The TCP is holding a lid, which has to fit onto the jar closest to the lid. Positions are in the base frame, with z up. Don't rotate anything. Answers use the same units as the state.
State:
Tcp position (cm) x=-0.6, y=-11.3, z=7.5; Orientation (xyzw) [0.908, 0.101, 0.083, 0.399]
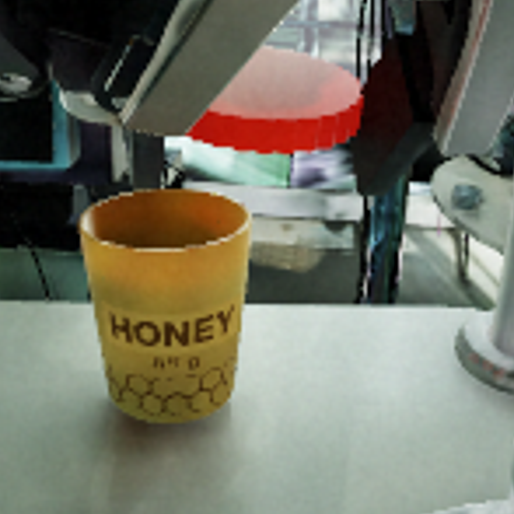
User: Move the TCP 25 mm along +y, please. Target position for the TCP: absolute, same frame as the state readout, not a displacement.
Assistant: x=-0.6, y=-8.8, z=7.5
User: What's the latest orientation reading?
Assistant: [0.908, 0.101, 0.083, 0.399]
